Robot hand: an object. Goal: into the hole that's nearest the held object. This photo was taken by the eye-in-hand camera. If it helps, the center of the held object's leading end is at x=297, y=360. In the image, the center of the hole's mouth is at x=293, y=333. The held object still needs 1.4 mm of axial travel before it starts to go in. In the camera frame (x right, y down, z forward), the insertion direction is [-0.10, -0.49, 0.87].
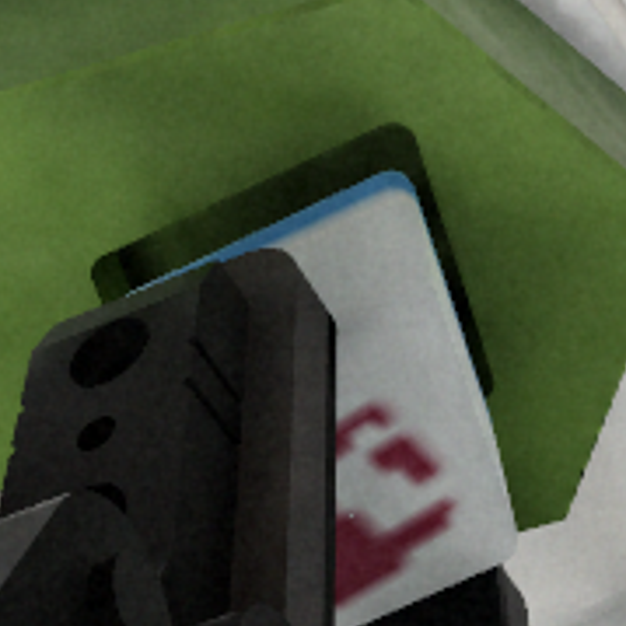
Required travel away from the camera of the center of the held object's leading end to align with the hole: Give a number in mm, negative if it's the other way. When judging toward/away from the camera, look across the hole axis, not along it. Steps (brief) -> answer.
Leading end at x=297, y=360, hole at x=293, y=333
Gap along the axis ≈ 1.4 mm
Pushed straight in, it lands at x=296, y=350
Its miss has a component of 17.6 px away from the camera
Scale that way ≈ 8.65 px/mm
Offset = 17.6 / 8.65 = 2.0 mm
Answer: -2.0

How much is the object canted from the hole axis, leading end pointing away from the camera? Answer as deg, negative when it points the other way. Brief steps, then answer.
Leading end at x=297, y=360
10 mm back along its center line: x=304, y=434
If it were straight, that would be at x=302, y=435
The difference has a component of 0.8 px toward the camera
At about 8.88 px/mm, that's 0.8 / 8.88 = 0.1 mm
Its rear end leans asin(0.1 / 10) = 1° that way, so its leading end points away from the camera
Answer: 1

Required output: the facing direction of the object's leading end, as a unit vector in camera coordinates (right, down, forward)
[-0.11, -0.48, 0.87]

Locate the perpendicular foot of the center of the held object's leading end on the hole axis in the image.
x=294, y=343
